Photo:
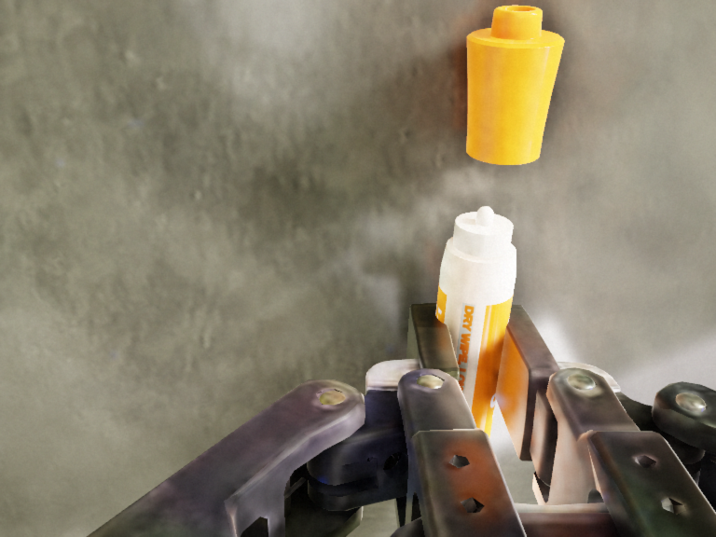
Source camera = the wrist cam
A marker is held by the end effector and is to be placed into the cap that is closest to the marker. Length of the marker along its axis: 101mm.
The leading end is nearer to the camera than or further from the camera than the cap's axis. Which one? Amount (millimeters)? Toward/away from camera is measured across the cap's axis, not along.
nearer, 3 mm
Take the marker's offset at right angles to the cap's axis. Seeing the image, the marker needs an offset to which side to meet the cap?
The right
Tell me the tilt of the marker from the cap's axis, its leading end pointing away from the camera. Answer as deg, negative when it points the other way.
2
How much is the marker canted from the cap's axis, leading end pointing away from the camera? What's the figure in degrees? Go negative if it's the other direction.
2
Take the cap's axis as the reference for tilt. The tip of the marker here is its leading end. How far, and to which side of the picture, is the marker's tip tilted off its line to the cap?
2° to the right
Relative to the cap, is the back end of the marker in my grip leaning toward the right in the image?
No
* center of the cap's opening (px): (502, 152)
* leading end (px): (486, 206)
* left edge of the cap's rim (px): (469, 149)
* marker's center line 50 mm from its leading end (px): (462, 389)
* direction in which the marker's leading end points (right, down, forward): [0.03, -0.88, -0.47]
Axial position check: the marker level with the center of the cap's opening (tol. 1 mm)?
no
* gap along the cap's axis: 11 mm
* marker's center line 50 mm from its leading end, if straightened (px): (468, 385)
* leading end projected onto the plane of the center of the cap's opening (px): (491, 156)
